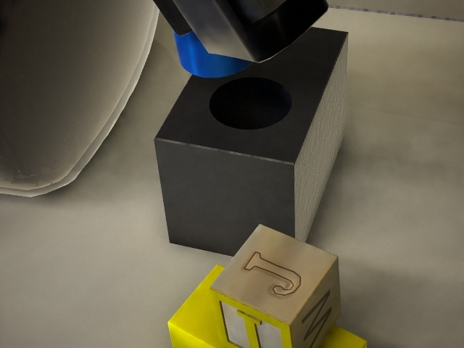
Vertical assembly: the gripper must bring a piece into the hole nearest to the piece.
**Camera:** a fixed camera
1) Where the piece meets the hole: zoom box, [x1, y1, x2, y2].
[90, 0, 350, 260]
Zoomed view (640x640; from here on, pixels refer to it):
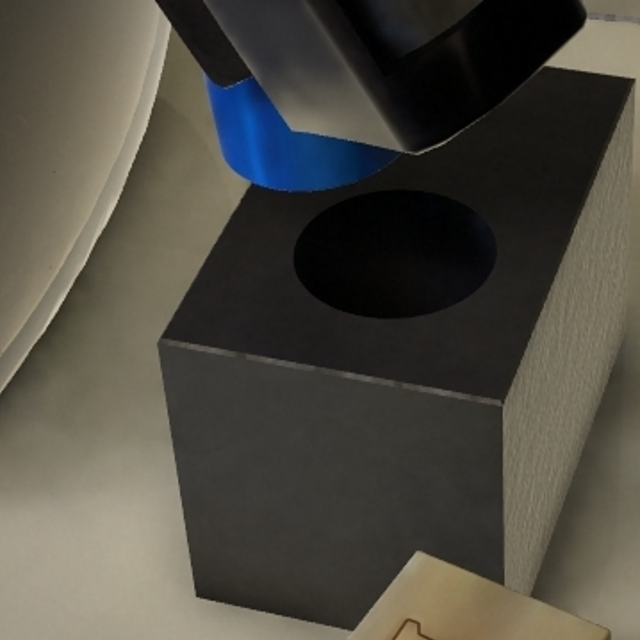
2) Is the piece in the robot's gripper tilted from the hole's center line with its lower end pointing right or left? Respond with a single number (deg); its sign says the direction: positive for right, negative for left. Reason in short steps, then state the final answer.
Lower end at (319, 132)
10 mm back along its center line: (308, 75)
If it were straight, that would be at (315, 75)
The difference has a component of 6.2 px left
At about 6.99 px/mm, that's 6.2 / 6.99 = 0.9 mm
Its tail end leans asin(0.9 / 10) = 5° that way, so its lower end points right
Final answer: 5
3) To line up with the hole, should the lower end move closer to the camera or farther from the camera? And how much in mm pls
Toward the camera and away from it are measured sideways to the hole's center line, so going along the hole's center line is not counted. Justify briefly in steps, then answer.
Lower end at (319, 132), hole at (394, 252)
Gap along the axis ≈ 21.2 mm
Pushed straight in, it lands at (328, 245)
Its miss has a component of 11.3 px farther from the camera
Scale that way ≈ 4.15 px/mm
Offset = 11.3 / 4.15 = 2.7 mm
Final answer: Closer, 2.7 mm
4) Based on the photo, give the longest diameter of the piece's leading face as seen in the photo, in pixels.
199 px
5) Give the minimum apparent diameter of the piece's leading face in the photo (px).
115 px
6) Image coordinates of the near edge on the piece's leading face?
(322, 192)
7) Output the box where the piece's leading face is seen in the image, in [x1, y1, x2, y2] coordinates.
[221, 74, 418, 193]
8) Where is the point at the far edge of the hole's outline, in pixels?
(389, 189)
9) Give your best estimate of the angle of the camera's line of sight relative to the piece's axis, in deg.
55°
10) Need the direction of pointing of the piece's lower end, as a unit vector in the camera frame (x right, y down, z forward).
[0.14, 0.72, 0.68]
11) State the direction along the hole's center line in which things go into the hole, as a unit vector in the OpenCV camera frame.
[0.05, 0.72, 0.69]
